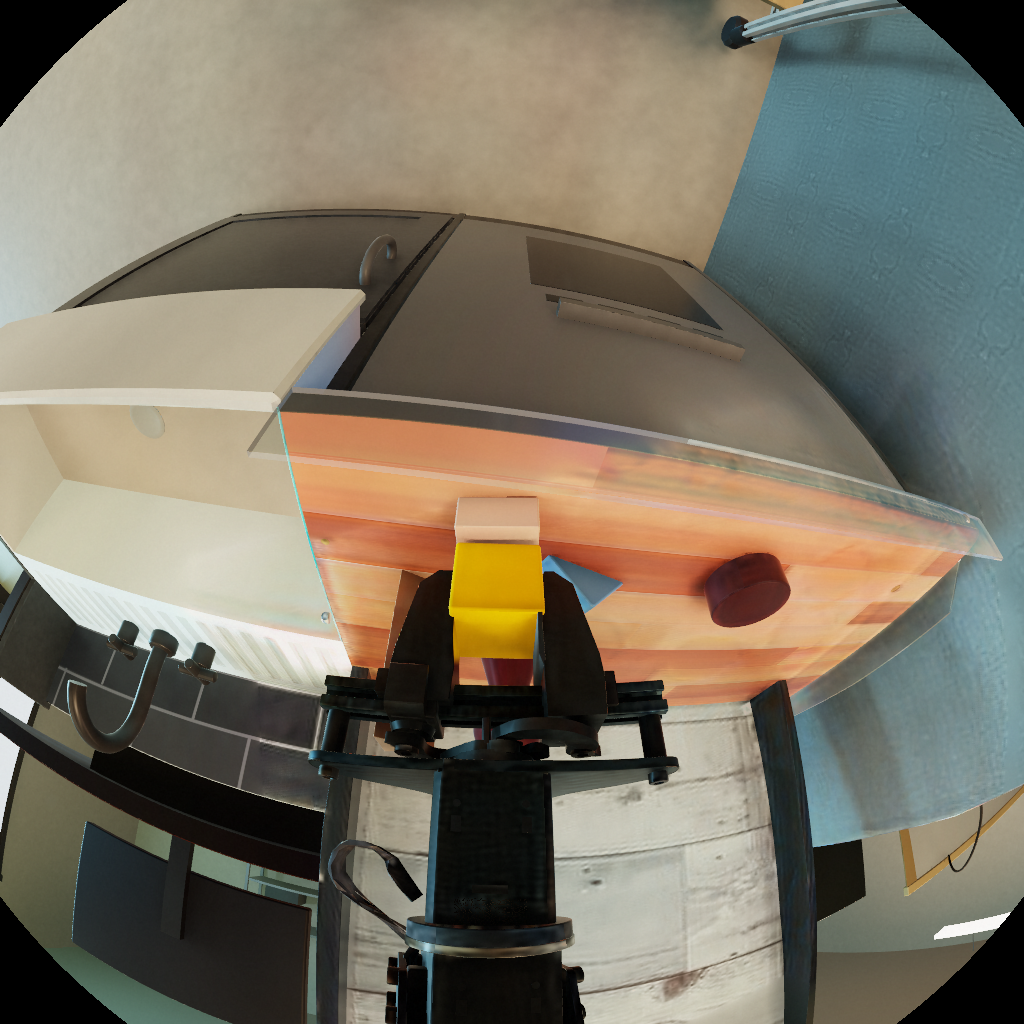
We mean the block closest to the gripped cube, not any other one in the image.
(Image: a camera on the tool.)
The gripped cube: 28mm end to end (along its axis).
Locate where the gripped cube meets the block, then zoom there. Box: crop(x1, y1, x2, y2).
crop(410, 480, 590, 660)
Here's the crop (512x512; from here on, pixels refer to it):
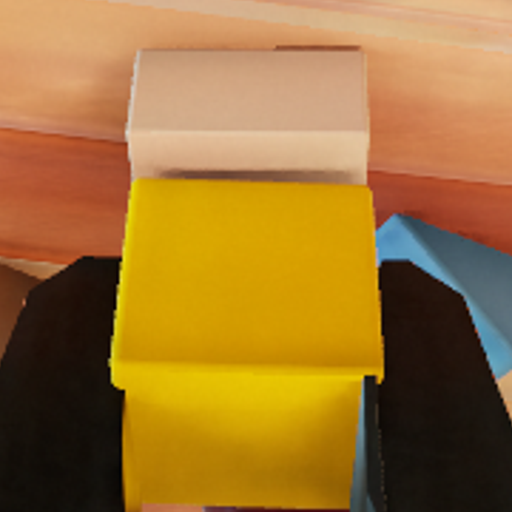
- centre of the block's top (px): [249, 209]
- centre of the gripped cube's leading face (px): [249, 256]
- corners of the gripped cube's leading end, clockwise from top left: [131, 172], [372, 180], [353, 328], [141, 322]
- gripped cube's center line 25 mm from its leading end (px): [245, 422]
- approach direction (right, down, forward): [0.01, -0.73, 0.69]
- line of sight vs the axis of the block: 52°
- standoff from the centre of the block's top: 0.004 m
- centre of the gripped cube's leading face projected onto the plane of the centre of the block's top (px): [250, 233]
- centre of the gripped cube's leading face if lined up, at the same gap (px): [248, 233]
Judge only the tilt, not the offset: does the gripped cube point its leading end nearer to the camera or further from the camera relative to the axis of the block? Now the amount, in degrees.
further, 6°
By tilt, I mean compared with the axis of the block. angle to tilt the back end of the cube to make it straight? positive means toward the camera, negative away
-6°
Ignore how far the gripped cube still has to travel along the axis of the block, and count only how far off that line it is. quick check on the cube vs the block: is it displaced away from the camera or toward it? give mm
away from the camera, 5 mm
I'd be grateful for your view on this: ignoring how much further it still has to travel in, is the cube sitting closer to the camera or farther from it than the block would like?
farther
